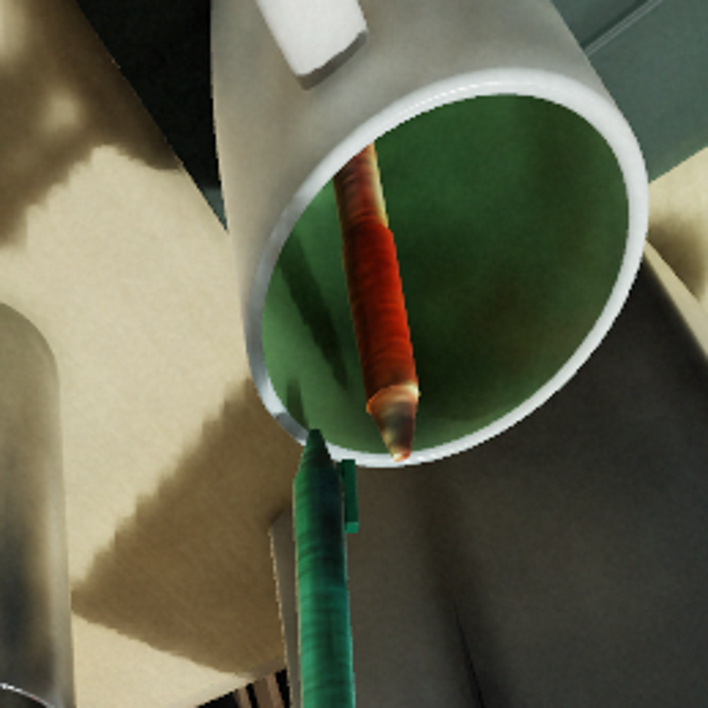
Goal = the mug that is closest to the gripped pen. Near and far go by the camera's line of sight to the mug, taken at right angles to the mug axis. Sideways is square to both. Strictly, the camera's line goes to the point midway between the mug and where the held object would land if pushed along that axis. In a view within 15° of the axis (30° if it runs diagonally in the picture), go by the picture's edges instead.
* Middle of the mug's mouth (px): [437, 312]
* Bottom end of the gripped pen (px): [314, 432]
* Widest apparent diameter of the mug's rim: 424 px
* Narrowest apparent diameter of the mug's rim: 300 px
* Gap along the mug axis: 0.006 m
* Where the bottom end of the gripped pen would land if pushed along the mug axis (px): [311, 416]

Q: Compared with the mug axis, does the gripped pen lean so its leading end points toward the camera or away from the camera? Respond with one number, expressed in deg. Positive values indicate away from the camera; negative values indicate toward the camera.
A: -8

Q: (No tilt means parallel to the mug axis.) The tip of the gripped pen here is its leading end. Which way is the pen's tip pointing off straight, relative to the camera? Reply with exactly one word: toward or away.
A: toward

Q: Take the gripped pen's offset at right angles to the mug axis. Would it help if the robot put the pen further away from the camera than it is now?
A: No

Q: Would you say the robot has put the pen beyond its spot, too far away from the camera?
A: Yes

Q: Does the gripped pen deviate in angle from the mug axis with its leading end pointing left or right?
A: Right

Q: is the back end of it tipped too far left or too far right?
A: left
